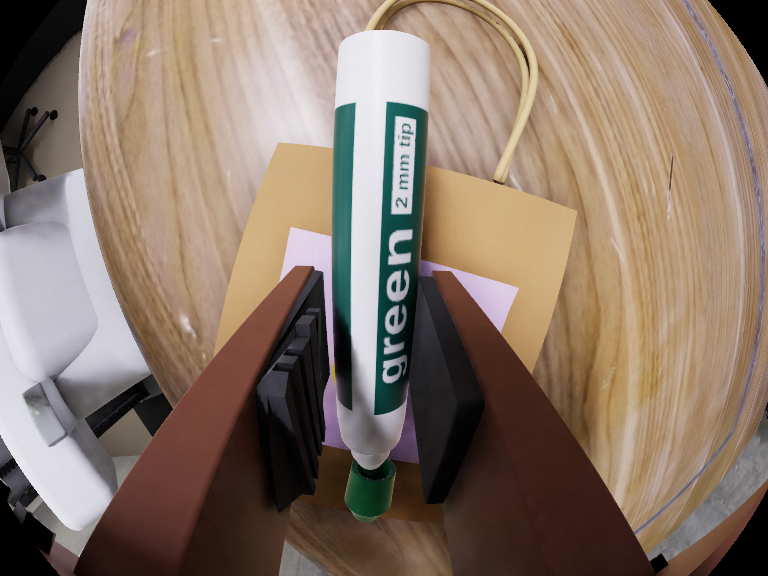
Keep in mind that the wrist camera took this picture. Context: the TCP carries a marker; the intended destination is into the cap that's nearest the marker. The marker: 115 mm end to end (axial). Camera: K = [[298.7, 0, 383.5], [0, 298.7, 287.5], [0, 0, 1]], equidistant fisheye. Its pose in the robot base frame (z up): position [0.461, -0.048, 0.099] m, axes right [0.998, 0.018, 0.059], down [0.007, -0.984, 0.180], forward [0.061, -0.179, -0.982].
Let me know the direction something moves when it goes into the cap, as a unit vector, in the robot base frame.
[-0.13, -0.99, 0.01]
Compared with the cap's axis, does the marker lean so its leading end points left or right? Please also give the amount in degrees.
right, 5 deg
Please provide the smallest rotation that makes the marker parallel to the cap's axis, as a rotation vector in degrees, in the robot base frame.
[-11, 1, -6]
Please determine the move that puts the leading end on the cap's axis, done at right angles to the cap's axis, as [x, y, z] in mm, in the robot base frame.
[1.9, -0.3, -6.0]
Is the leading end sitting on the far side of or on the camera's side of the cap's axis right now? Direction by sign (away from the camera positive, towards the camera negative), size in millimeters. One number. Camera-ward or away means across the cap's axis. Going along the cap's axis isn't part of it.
-6.2
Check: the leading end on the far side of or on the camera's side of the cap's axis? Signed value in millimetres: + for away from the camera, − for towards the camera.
-6.2
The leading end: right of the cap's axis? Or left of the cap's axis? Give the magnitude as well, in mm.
left, 1.0 mm
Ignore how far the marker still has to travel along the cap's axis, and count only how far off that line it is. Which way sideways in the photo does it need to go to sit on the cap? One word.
right
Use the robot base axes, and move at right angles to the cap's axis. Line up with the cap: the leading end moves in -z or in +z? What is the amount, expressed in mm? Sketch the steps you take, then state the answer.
Move right ≈ 1.0 mm, along [0.98, -0.12, 0.15]
Move away from the camera ≈ 6.2 mm, along [0.15, -0.03, -0.99]
z: 1.0 × 0.15 + 6.2 × -0.99 = -6.0 mm
Final answer: -z, 6.0 mm
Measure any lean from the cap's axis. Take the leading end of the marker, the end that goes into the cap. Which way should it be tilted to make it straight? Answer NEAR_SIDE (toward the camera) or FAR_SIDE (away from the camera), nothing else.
NEAR_SIDE
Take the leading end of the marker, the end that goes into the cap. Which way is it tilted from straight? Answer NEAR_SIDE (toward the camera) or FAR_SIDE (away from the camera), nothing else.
FAR_SIDE
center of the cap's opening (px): (373, 467)
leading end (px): (369, 473)
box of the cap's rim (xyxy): [356, 455, 391, 479]
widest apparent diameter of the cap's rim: 35 px
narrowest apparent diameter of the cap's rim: 23 px
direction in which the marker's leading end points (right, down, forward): [-0.04, 0.94, 0.35]
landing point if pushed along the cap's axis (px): (368, 478)
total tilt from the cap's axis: 13 deg
